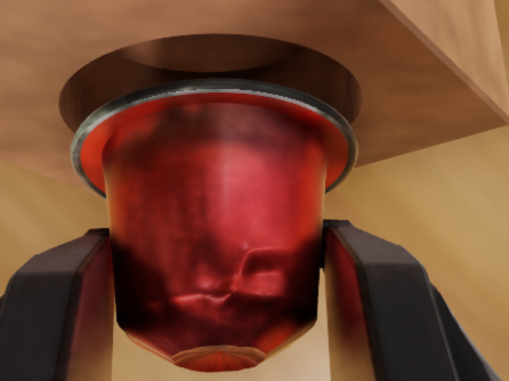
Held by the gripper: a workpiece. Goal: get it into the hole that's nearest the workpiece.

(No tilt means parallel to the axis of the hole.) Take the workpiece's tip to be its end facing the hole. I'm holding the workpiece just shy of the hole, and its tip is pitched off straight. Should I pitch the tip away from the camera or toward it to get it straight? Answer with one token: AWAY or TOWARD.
TOWARD
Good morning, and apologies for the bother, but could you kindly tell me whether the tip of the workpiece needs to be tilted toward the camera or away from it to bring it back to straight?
Toward
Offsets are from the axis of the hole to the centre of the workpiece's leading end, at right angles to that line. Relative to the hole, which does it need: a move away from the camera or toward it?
toward
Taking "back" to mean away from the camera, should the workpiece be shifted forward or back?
forward
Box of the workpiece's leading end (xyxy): [71, 74, 357, 213]
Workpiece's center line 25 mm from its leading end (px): (218, 338)
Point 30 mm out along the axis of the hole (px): (218, 341)
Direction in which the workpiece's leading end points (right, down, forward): [-0.05, -0.88, 0.47]
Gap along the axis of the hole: 4.6 mm
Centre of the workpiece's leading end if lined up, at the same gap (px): (213, 143)
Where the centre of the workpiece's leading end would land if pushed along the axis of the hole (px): (214, 122)
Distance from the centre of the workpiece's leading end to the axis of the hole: 3.3 mm
